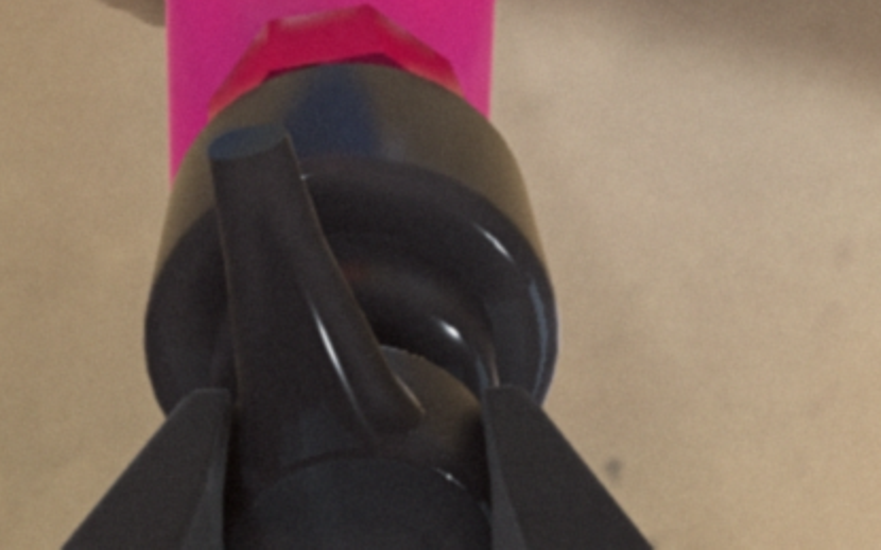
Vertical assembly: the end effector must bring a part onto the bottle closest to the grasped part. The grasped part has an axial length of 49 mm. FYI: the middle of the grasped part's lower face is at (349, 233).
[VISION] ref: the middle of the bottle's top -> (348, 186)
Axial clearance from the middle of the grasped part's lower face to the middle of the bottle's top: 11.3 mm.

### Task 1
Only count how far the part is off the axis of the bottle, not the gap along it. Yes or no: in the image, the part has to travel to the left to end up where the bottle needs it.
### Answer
No
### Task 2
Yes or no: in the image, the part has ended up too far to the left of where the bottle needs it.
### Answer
Yes
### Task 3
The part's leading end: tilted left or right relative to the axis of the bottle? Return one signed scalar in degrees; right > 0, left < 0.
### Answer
3
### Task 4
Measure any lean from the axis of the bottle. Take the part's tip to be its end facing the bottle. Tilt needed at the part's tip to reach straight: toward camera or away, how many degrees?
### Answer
Away, 4°
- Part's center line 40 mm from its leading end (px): (357, 486)
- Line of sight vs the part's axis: 27°
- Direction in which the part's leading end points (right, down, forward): [-0.03, -0.40, 0.92]
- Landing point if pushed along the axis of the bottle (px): (342, 190)
